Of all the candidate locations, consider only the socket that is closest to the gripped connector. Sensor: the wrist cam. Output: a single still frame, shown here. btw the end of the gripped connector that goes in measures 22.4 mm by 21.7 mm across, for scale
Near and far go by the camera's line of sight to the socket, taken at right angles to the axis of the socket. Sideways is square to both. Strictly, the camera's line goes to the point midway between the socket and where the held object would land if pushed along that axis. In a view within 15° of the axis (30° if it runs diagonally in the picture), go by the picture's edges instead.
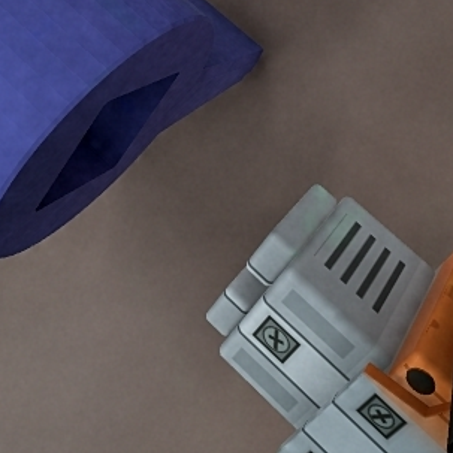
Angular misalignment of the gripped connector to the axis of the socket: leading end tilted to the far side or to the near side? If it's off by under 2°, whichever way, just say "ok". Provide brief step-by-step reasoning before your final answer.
If it were straight, the gripped connector would be seen about 89° from end-on
It's seen about 88° from end-on
Its back end leans 89 - 88 = 1° to the near side, so its leading end points to the far side
Answer: ok
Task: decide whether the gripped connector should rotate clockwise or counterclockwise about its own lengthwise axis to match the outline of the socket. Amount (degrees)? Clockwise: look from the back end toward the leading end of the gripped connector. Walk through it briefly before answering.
Across its leading end, its midline runs from [228, 288] to [295, 204]
Matched to the socket, that would run from [222, 295] to [301, 198]
So it's rolled about 12° counterclockwise
Answer: clockwise, 12°
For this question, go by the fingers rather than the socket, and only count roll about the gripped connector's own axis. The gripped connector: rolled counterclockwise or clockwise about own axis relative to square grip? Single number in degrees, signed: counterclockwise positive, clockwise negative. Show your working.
Across its leading end, its midline runs from [228, 288] to [295, 204]
Square in the fingers, that would run from [221, 296] to [301, 197]
So it's rolled about 12° counterclockwise
Answer: 12
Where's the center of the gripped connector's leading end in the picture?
[260, 248]
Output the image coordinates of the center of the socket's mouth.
[111, 138]
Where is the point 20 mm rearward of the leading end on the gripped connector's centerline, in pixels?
[361, 341]
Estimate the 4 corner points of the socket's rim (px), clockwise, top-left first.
[106, 102], [181, 70], [115, 166], [32, 213]
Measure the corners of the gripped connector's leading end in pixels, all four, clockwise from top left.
[317, 179], [252, 261], [202, 318], [269, 232]
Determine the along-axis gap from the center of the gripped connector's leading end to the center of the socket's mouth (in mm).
29.5 mm
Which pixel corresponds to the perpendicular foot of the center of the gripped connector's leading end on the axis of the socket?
[247, 264]
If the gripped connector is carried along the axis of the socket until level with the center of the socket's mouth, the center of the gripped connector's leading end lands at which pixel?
[123, 123]
